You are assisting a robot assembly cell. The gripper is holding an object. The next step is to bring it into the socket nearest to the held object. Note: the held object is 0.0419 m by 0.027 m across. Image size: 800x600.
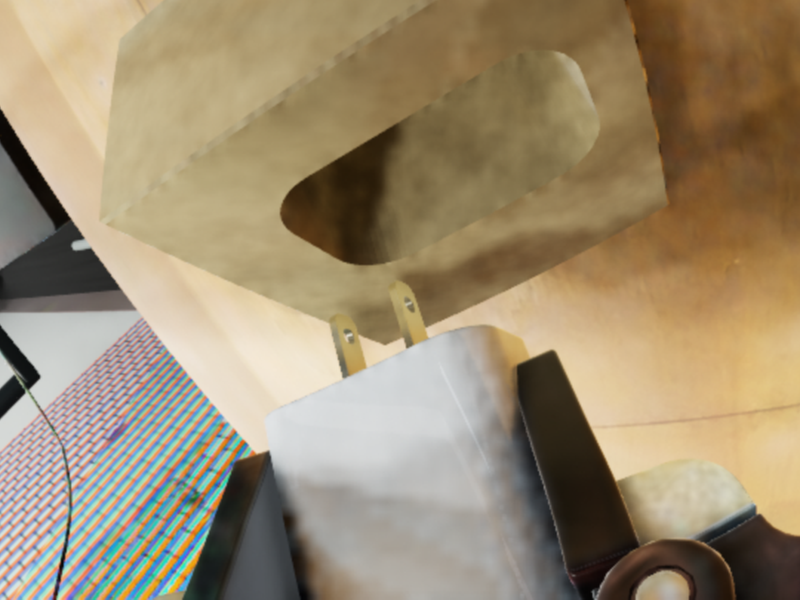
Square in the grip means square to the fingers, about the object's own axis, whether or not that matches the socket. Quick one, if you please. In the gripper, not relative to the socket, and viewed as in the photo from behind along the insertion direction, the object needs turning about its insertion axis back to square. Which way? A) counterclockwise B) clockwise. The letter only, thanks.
B
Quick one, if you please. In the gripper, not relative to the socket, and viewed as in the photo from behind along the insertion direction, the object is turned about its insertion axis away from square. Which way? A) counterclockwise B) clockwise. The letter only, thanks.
A
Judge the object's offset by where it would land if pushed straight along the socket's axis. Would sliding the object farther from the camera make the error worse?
Yes
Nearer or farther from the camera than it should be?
farther
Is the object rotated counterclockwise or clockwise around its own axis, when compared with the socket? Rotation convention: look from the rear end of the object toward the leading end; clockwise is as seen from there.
Counterclockwise
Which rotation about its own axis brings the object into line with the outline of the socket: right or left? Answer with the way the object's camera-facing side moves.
Right
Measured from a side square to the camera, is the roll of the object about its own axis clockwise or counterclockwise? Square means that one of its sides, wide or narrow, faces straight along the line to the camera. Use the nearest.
Counterclockwise
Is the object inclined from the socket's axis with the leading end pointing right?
No
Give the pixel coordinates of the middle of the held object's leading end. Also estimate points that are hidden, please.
(368, 300)
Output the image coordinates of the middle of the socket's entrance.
(447, 176)
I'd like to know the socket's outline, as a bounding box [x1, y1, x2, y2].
[281, 50, 599, 264]
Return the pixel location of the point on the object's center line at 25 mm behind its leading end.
(408, 437)
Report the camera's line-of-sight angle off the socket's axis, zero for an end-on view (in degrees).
56°
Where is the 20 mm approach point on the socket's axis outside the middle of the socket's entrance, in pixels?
(498, 311)
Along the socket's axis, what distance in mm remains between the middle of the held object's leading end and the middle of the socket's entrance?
1.5 mm
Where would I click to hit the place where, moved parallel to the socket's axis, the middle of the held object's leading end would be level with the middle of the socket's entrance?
(366, 292)
